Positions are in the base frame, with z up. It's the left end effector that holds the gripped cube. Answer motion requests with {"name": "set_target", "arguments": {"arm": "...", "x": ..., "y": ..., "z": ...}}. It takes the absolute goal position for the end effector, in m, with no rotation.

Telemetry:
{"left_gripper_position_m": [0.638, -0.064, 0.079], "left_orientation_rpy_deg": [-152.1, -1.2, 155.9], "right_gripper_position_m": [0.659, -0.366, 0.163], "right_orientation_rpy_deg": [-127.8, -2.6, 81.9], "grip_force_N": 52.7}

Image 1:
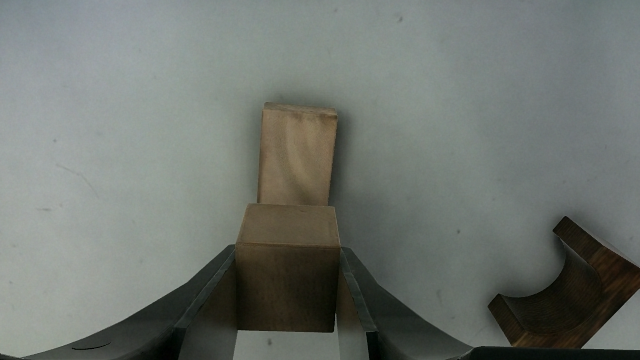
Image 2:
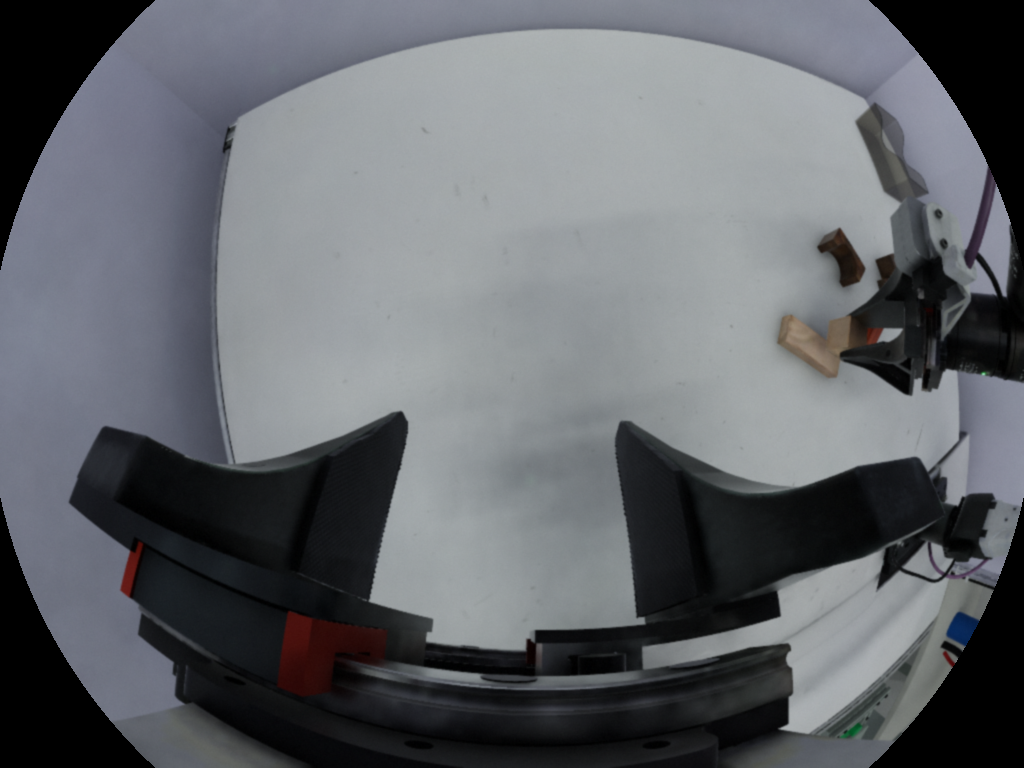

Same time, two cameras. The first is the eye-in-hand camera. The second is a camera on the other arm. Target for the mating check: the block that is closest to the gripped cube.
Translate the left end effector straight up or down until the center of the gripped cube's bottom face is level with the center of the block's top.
{"name": "set_target", "arguments": {"arm": "left", "x": 0.638, "y": -0.064, "z": 0.046}}
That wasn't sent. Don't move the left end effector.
{"name": "set_target", "arguments": {"arm": "left", "x": 0.638, "y": -0.064, "z": 0.079}}
